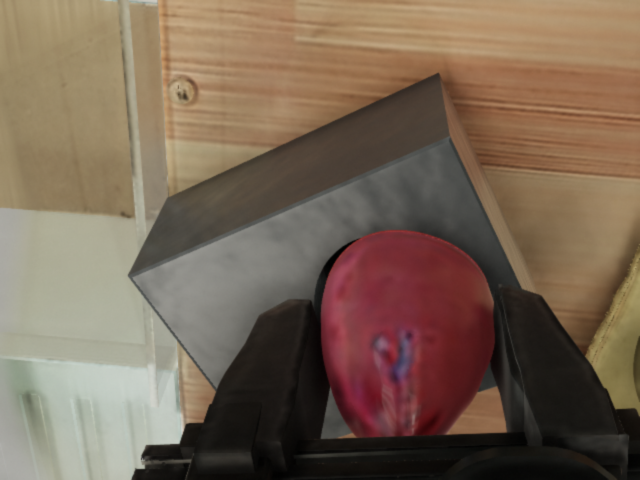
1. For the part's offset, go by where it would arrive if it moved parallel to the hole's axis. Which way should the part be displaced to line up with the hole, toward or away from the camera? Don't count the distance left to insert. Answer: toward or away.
away
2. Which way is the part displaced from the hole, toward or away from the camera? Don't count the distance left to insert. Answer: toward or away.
toward
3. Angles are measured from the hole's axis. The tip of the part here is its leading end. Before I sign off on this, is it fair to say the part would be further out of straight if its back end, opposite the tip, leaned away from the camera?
No
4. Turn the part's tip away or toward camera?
toward
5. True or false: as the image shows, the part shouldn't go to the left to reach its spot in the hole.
False
